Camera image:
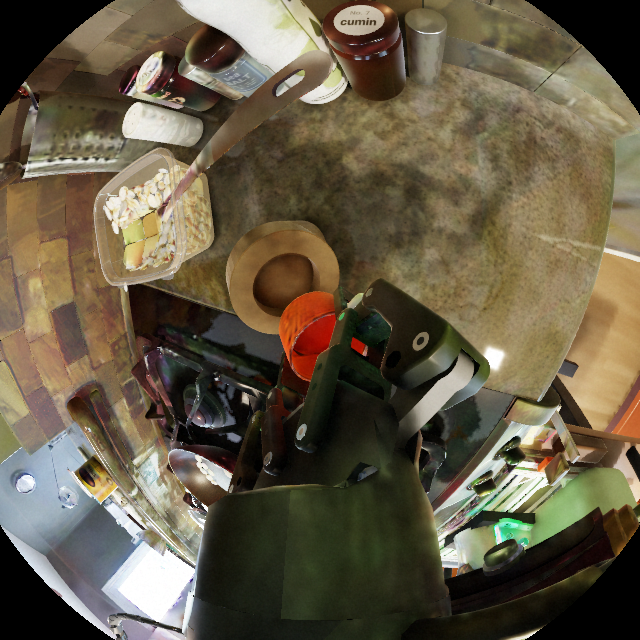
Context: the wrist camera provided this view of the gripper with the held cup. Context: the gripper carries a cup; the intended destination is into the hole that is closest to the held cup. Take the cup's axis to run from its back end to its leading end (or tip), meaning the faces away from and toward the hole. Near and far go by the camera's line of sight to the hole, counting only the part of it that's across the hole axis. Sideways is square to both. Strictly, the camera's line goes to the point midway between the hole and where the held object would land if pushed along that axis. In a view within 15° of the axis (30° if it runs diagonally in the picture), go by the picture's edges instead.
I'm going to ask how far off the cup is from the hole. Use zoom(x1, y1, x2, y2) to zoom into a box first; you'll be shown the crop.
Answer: zoom(190, 230, 360, 400)
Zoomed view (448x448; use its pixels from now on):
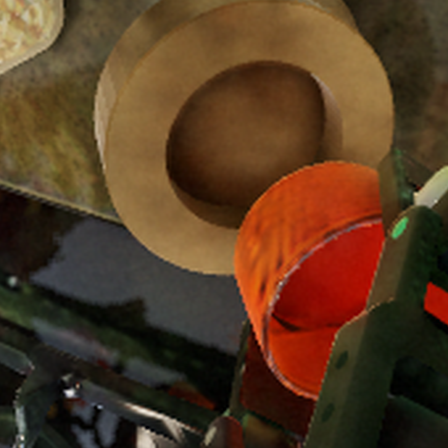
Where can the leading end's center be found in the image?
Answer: (322, 244)
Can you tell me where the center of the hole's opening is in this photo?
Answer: (257, 149)
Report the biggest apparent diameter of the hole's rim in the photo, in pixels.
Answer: 186
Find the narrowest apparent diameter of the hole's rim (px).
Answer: 158
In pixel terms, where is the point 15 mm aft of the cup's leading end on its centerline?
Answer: (342, 273)
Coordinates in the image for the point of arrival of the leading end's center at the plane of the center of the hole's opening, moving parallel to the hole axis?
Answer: (292, 200)
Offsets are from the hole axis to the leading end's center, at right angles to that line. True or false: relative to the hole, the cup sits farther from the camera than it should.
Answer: True
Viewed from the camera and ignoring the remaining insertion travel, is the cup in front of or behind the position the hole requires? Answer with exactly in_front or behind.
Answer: behind
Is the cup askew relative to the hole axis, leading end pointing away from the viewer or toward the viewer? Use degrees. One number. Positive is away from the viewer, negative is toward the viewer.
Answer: 4
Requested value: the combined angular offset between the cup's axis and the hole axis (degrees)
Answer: 4
